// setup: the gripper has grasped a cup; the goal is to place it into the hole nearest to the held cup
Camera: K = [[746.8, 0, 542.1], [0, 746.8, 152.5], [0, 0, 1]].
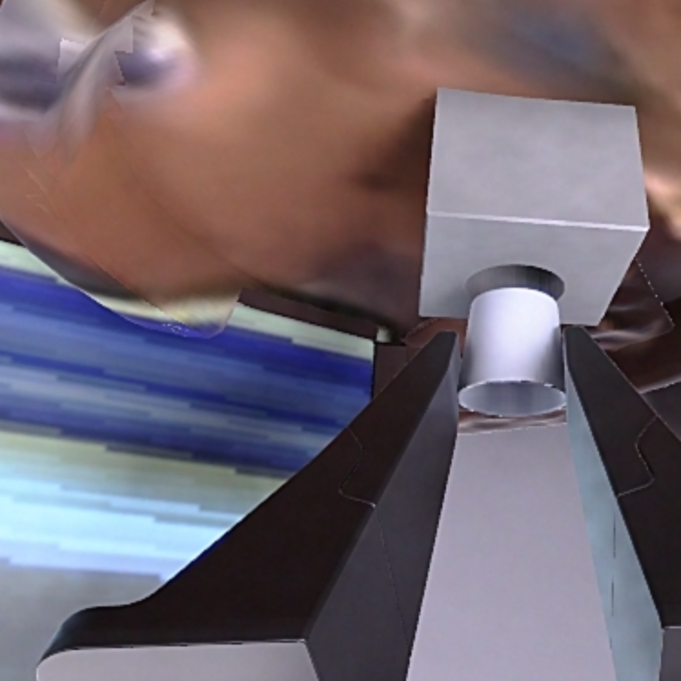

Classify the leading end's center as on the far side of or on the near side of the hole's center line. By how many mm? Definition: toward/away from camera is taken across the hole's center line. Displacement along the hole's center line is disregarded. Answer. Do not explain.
4 mm to the near side
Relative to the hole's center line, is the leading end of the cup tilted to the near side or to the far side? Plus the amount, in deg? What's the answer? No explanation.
1° to the near side
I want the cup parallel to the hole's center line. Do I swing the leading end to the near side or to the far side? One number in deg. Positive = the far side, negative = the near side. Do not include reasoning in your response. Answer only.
1
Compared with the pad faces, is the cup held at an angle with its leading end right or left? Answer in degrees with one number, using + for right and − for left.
2
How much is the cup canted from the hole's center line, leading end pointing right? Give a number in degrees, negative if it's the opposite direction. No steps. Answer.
1
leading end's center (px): (514, 306)
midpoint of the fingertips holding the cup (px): (520, 341)
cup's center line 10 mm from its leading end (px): (513, 352)
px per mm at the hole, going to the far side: 2.1
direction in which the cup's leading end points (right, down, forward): [0.00, -0.81, 0.59]
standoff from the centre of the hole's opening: 6 mm
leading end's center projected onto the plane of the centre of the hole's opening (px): (514, 279)
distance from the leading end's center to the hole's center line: 4 mm
